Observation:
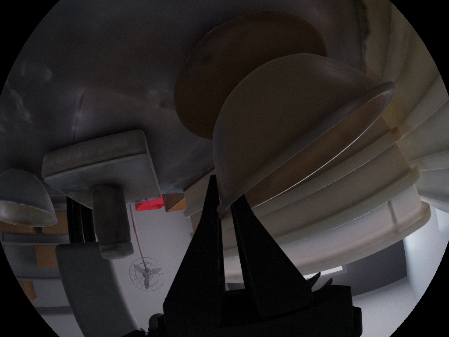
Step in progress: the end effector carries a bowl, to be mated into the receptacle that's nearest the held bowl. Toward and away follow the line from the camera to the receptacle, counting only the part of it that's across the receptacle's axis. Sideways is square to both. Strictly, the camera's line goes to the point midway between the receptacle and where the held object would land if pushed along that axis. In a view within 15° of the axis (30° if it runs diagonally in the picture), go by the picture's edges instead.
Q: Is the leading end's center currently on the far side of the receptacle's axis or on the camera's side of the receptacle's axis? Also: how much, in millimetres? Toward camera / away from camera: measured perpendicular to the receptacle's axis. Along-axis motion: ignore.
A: 10 mm to the far side
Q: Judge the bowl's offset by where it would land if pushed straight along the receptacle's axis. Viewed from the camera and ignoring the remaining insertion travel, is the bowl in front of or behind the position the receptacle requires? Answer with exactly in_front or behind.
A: behind
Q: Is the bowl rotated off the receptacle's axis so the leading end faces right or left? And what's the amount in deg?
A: 6° left
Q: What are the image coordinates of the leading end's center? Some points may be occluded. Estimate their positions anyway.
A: (273, 108)
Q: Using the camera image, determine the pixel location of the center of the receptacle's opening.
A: (260, 91)
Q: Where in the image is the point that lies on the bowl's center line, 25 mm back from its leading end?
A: (291, 130)
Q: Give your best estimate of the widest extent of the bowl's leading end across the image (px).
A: 121
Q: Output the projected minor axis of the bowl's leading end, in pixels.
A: 65
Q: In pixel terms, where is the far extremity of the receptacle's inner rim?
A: (281, 121)
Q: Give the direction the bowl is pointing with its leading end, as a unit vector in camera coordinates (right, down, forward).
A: [-0.44, -0.83, 0.35]
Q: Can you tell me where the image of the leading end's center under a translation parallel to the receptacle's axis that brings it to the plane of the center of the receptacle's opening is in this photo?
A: (265, 97)
